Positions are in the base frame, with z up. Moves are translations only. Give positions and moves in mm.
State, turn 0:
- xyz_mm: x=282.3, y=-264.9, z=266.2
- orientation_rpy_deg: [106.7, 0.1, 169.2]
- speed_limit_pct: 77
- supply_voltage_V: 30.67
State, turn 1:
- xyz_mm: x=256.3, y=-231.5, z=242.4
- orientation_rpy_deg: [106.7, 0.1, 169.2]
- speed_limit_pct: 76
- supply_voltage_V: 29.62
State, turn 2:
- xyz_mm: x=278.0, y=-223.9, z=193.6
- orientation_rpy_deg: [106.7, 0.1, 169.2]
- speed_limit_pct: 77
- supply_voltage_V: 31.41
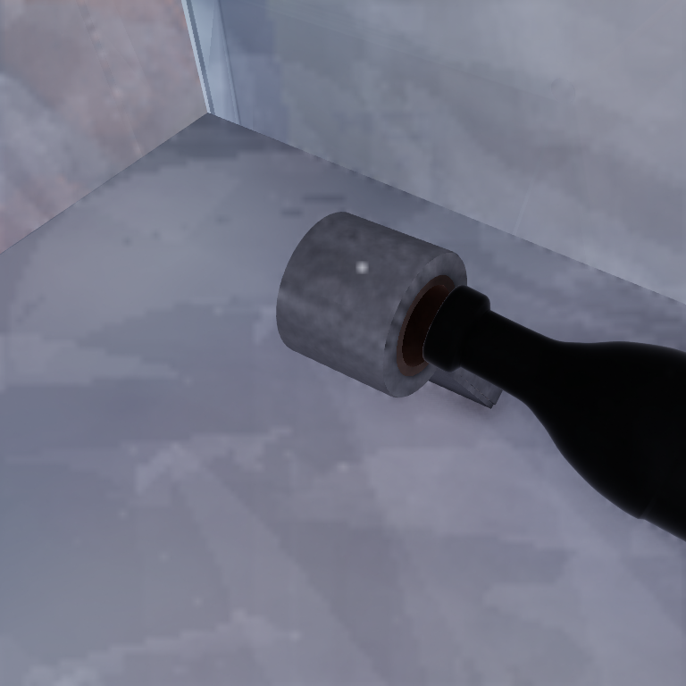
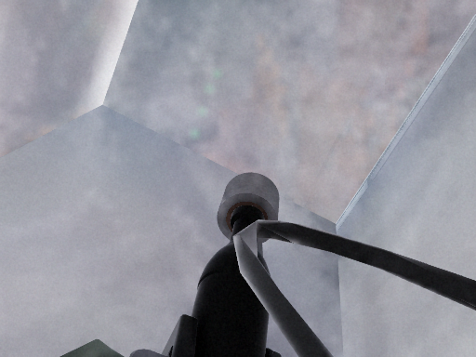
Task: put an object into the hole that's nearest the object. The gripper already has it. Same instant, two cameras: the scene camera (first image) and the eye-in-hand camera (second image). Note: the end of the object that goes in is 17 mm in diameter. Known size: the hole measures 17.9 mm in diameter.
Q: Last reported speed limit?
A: 77%
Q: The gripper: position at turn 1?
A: x=256.3, y=-231.5, z=242.4
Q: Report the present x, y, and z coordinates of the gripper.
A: x=278.0, y=-223.9, z=193.6
